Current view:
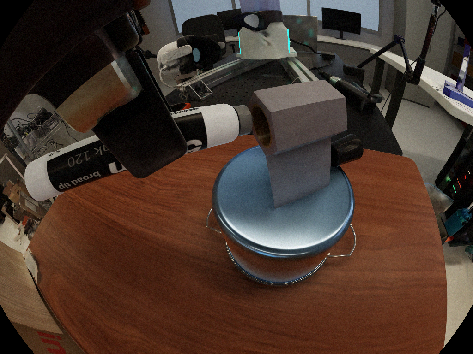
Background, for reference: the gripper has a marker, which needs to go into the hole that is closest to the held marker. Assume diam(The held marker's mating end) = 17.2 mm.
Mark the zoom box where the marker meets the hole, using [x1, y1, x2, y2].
[150, 60, 290, 200]
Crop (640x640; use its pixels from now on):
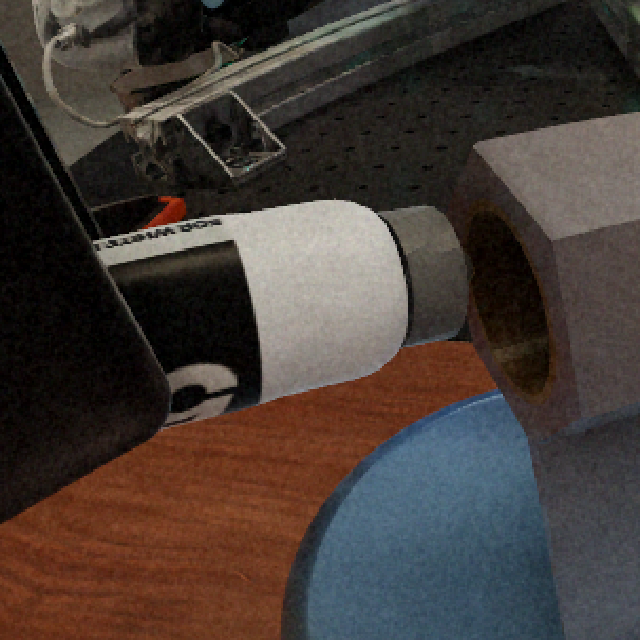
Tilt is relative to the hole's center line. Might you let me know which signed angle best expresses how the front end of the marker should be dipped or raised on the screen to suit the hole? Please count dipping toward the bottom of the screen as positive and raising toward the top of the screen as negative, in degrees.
-5°
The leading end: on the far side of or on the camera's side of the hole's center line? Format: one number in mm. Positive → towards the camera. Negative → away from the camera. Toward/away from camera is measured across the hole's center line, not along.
-3.7
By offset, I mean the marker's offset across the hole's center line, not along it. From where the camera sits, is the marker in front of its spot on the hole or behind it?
behind
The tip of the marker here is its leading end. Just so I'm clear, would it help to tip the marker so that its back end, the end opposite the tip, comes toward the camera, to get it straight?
No
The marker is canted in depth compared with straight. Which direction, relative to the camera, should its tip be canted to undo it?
Toward the camera
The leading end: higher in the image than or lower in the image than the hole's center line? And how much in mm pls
higher, 4.2 mm
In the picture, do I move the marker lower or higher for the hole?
Move it lower in the picture.
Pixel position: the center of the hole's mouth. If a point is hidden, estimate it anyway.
(505, 303)
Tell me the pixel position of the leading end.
(471, 266)
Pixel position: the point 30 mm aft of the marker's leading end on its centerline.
(159, 328)
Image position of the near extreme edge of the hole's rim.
(541, 296)
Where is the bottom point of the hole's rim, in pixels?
(531, 395)
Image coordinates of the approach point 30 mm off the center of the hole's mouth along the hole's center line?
(189, 401)
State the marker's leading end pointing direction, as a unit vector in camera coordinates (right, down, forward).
[0.91, -0.27, 0.31]
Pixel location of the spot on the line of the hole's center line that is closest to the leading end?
(496, 305)
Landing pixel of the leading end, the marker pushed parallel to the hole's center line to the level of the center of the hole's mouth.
(481, 263)
